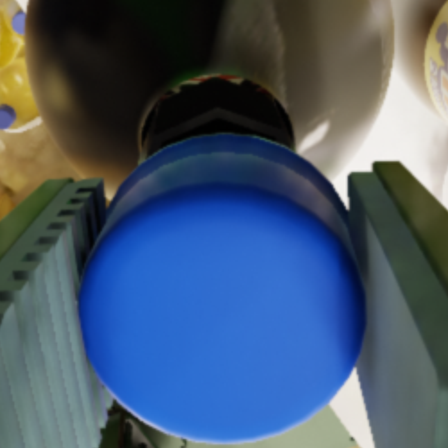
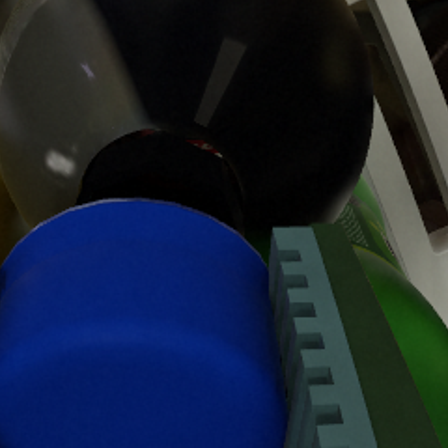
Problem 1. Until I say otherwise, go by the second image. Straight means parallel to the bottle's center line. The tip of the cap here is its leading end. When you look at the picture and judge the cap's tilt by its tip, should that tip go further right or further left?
The tip should go further right.
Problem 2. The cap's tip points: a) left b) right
a
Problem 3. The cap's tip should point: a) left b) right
b
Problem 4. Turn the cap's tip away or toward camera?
away
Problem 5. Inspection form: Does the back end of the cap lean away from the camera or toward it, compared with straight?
The back end leans 9° away from the camera.
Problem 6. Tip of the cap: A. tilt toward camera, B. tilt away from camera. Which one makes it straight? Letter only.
B
